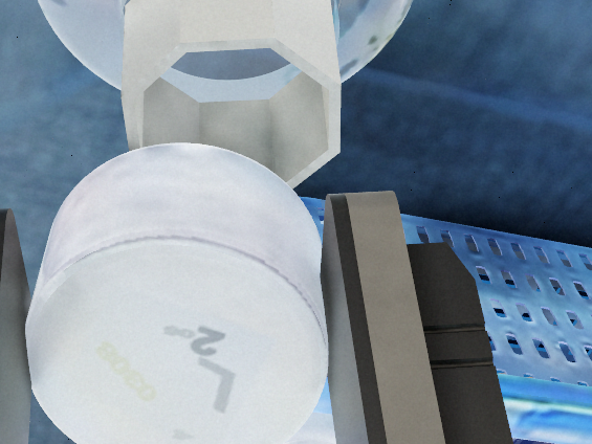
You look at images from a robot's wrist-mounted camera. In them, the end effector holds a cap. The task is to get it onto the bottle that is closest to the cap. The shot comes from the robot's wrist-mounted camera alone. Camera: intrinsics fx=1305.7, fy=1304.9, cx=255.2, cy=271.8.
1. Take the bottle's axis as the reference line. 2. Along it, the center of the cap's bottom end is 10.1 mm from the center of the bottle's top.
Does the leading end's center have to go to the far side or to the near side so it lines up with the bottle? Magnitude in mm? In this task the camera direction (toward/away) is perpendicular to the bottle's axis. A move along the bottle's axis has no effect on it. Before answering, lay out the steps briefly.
Leading end at [186, 258], bottle at [231, 126]
Gap along the axis ≈ 10.1 mm
Pushed straight on, it lands at [185, 199]
Its miss has a component of 72.2 px to the far side
Scale that way ≈ 5.97 px/mm
Offset = 72.2 / 5.97 = 12.1 mm
=> near side, 12.1 mm
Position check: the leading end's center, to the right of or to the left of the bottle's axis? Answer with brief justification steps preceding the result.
Leading end at [186, 258], bottle at [231, 126]
Gap along the axis ≈ 10.1 mm
Pushed straight on, it lands at [185, 199]
Its miss has a component of 47.8 px left
Scale that way ≈ 8.16 px/mm
Offset = 47.8 / 8.16 = 5.9 mm
=> left
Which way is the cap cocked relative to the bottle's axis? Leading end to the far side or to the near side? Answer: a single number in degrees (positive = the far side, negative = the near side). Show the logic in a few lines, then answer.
If it were straight, the cap would be seen about 47° from end-on
It's seen about 33° from end-on
Its back end leans 47 - 33 = 14° to the near side, so its leading end points to the far side
=> 14
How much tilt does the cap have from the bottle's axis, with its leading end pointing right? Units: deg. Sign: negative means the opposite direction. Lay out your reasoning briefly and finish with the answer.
Leading end at [186, 258]
20 mm back along its center line: [176, 360]
If it were straight, that would be at [187, 391]
The difference has a component of 10.3 px left
At about 9.16 px/mm, that's 10.3 / 9.16 = 1.1 mm
Its back end leans asin(1.1 / 20) = 3° that way, so its leading end points right
=> 3
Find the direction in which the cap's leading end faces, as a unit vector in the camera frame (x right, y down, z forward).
[0.01, -0.56, 0.83]
